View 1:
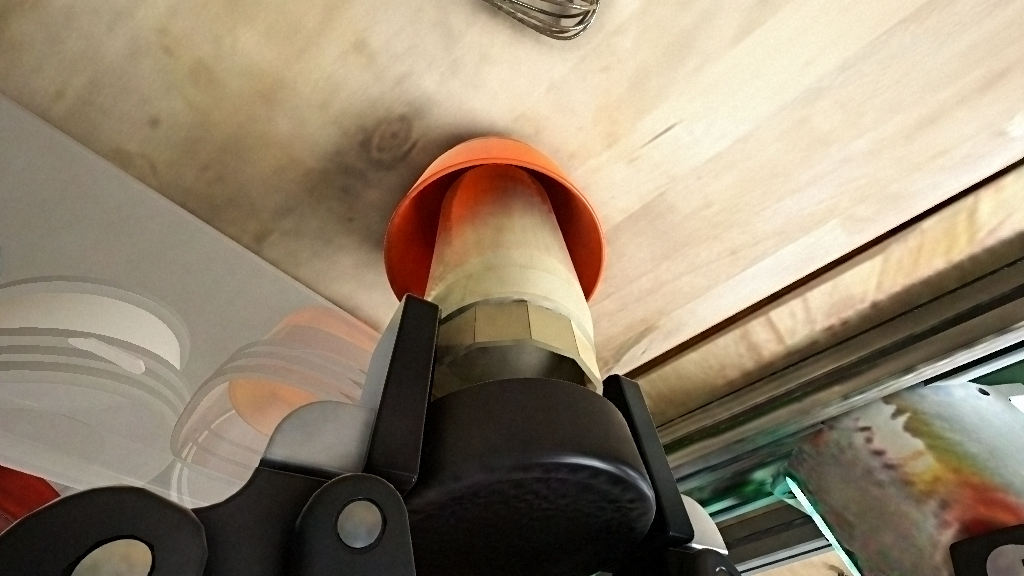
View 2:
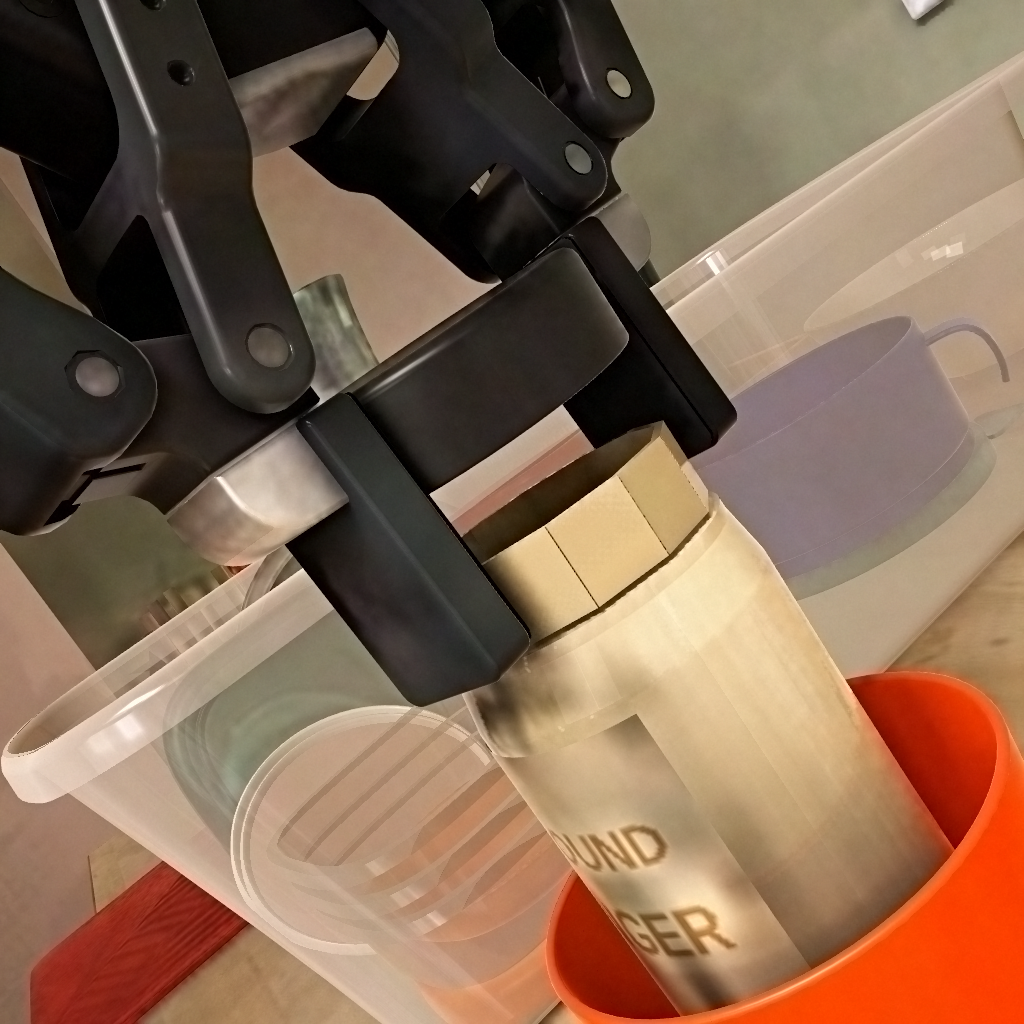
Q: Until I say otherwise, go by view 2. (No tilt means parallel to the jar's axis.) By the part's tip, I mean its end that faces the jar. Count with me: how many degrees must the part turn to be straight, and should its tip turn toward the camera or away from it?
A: 3 degrees, toward the camera.
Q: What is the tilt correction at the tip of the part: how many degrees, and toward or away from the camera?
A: 3° toward the camera
